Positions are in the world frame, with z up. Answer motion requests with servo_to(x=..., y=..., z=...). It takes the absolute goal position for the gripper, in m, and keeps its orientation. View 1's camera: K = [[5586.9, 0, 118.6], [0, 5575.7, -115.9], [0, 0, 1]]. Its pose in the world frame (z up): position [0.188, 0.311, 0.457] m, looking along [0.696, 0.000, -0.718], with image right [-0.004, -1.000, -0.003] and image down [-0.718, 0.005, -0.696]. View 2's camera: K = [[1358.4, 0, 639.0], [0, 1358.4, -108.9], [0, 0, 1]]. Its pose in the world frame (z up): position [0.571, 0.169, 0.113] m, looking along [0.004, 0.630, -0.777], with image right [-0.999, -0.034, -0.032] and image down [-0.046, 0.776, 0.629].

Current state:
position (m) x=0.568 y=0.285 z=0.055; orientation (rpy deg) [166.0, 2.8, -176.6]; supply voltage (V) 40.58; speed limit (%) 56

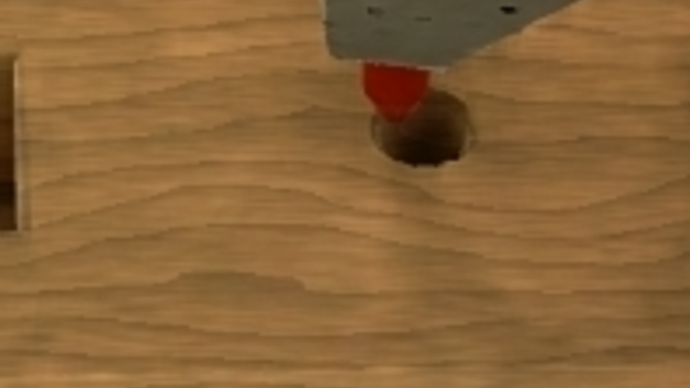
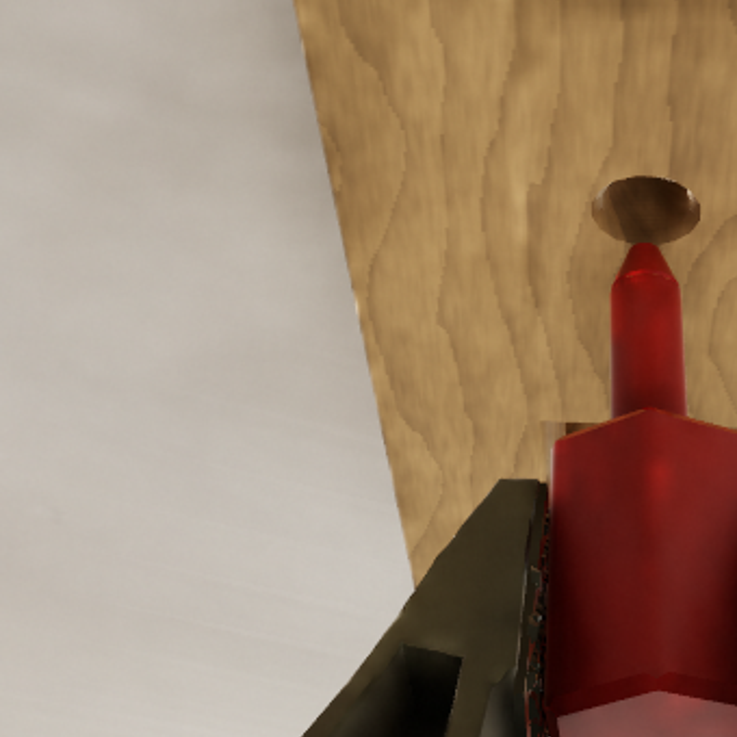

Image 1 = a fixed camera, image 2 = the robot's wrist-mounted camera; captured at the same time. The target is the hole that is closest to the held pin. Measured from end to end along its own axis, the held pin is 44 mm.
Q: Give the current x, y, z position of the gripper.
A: x=0.568 y=0.285 z=0.055
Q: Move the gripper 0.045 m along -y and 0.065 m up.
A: servo_to(x=0.568, y=0.240, z=0.120)
